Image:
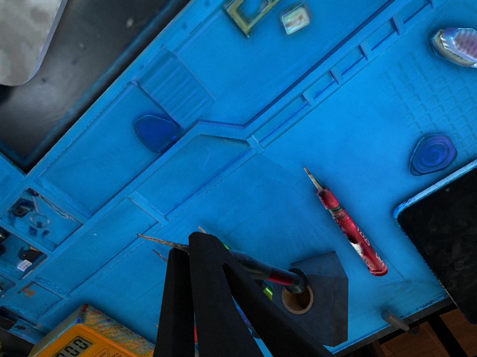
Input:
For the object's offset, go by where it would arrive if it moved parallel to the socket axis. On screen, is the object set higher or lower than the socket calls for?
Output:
higher
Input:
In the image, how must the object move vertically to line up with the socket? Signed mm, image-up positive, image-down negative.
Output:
-8.5 mm
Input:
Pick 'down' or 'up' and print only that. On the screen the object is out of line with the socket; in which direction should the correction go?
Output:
down
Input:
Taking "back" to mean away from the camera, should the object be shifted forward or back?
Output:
back
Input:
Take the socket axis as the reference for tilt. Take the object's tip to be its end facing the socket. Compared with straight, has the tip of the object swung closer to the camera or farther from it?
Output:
closer
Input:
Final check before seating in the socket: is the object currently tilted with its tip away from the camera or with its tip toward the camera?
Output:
It is tilted with its tip 3° toward the camera.
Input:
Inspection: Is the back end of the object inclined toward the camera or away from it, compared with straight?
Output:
The back end is inclined 3° away from the camera.
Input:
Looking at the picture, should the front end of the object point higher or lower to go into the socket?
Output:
higher
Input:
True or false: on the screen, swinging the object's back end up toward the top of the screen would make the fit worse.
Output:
True
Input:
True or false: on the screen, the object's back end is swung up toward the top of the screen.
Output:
True
